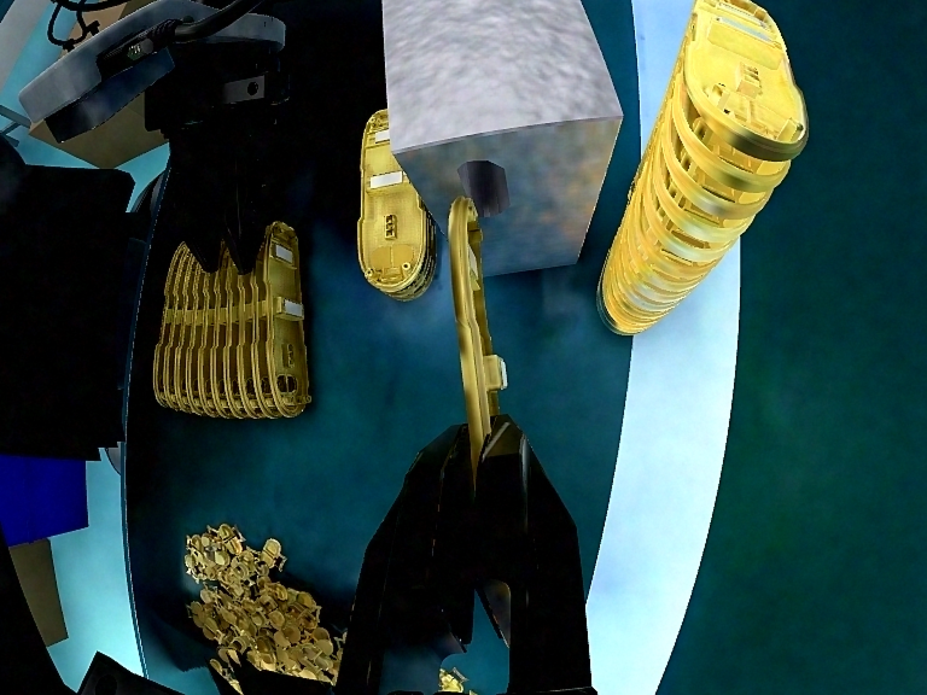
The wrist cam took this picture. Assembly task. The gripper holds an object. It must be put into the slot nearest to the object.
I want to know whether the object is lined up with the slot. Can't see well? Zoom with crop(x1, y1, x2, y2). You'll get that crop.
crop(300, 30, 740, 470)
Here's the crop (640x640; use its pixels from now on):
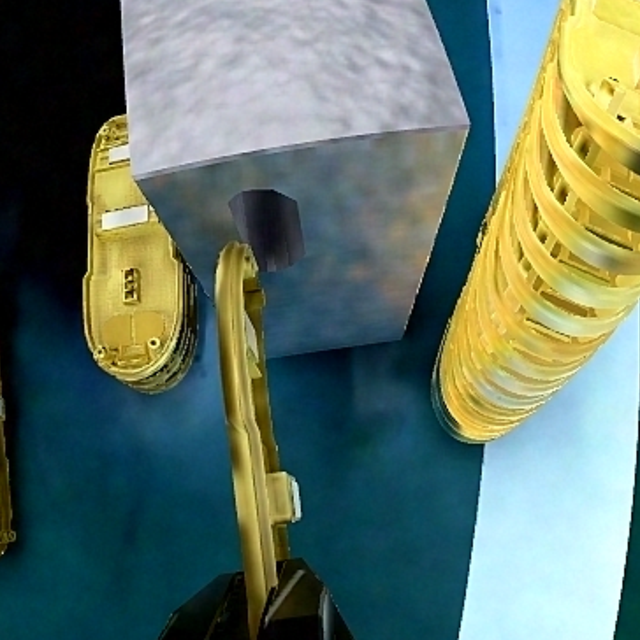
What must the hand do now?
Shift the object 7 mm to the right and 2 mm toward the viewer. Then push it straight in.
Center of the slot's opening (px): [271, 234]
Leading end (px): [238, 252]
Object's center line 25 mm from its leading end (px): [254, 381]
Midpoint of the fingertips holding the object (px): [269, 579]
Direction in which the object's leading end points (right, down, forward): [-0.11, -0.99, 0.09]
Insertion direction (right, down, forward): [-0.12, -0.99, 0.10]
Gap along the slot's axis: 2 mm
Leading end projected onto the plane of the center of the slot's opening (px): [237, 243]
